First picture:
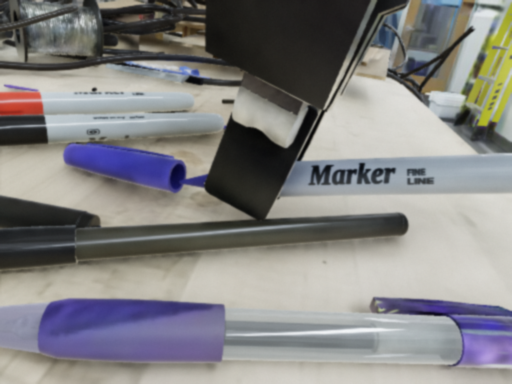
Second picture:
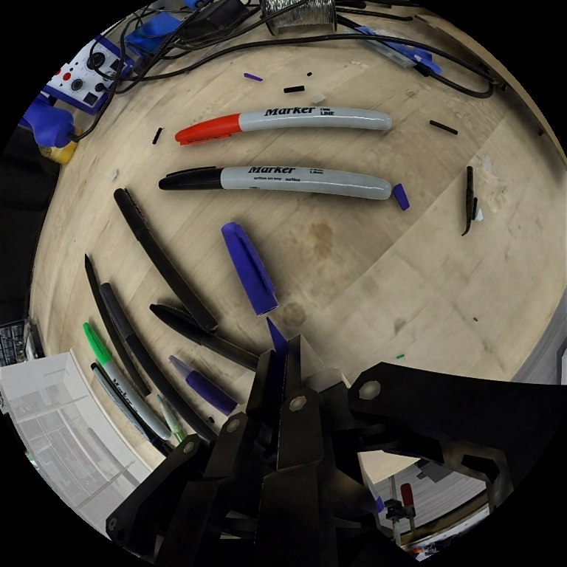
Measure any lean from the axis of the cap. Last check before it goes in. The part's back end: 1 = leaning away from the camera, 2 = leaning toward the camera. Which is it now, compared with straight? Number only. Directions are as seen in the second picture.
2

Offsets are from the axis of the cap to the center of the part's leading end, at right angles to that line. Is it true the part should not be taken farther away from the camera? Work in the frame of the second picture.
Yes

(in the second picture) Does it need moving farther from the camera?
No.

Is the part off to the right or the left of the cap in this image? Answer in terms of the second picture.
The left

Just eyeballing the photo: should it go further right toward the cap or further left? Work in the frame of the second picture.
It should go further right.

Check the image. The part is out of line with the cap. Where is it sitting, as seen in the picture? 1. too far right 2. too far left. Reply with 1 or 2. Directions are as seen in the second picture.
2
